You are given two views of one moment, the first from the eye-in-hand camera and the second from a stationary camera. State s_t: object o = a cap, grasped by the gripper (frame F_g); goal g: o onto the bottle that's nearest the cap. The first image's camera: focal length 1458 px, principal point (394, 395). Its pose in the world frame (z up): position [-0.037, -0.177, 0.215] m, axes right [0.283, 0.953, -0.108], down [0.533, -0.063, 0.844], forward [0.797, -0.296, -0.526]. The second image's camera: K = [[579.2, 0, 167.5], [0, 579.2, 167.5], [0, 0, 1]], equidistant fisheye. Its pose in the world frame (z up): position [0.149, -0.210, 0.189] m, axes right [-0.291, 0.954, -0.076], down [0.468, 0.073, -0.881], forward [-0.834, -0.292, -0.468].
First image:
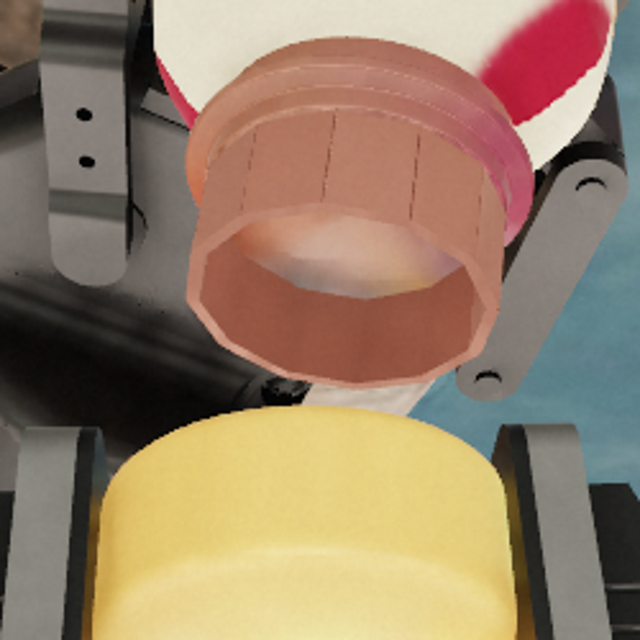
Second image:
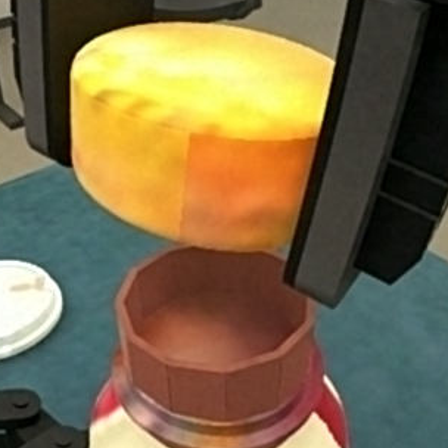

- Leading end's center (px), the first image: (308, 498)
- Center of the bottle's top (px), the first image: (340, 307)
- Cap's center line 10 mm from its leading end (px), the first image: (310, 593)
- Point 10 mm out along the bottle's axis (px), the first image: (327, 387)
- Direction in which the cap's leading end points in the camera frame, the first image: [-0.06, -0.84, 0.55]
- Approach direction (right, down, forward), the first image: [0.11, -0.84, 0.53]
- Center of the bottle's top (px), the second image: (216, 295)
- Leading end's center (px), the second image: (211, 170)
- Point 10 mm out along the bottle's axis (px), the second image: (214, 246)
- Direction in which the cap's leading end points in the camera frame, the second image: [-0.07, 0.84, 0.53]
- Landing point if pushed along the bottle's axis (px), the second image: (216, 294)
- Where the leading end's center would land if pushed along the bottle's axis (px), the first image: (338, 304)

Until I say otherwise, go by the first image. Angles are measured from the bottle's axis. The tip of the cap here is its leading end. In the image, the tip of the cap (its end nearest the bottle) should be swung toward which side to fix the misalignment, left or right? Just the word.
right

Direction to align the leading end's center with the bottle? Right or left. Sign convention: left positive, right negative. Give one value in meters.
-0.0002

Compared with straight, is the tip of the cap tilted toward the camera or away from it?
The tip is tilted 2.3° away from the camera.

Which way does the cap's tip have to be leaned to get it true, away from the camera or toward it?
Toward

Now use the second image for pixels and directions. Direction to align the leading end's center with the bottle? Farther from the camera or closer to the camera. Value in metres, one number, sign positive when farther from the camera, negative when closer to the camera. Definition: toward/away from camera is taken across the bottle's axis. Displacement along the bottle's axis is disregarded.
-0.0004
